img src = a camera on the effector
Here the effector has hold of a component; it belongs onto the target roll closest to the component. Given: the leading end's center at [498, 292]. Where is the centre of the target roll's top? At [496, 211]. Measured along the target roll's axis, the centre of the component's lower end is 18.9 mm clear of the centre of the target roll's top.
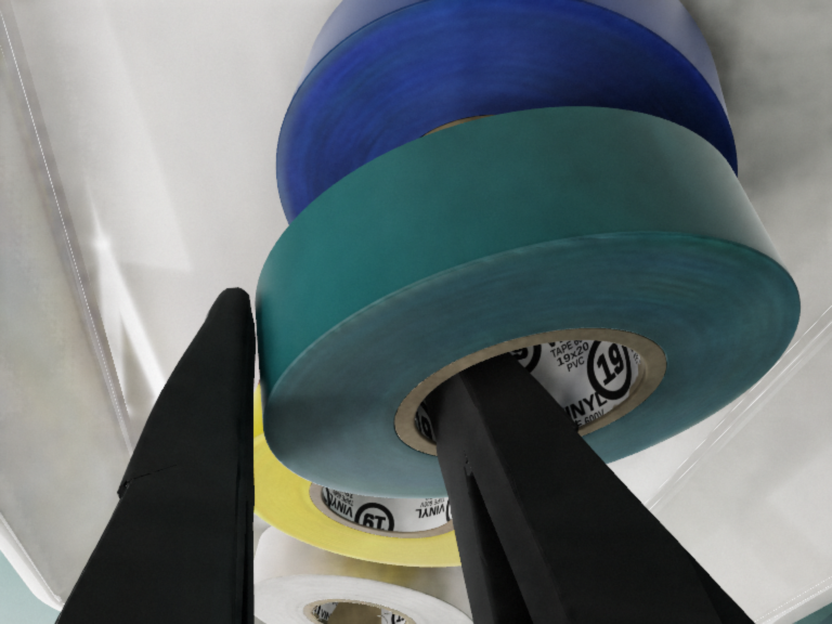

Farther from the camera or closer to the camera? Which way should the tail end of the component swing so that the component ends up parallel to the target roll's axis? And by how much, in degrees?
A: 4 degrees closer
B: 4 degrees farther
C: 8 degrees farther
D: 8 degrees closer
D
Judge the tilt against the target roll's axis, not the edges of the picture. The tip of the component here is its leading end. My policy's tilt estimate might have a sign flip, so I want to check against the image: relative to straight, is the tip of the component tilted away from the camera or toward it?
The tip is tilted toward the camera.
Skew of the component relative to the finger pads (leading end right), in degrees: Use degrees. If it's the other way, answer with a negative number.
1
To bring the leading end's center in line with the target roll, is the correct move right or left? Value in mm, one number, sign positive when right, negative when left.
-1.3
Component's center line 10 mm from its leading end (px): [514, 348]
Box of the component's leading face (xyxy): [255, 104, 741, 403]
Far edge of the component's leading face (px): [483, 397]
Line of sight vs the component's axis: 58 degrees
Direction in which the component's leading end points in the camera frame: [-0.17, -0.83, 0.53]
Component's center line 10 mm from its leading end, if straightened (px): [495, 344]
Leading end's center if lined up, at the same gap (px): [490, 294]
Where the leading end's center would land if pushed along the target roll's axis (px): [504, 208]
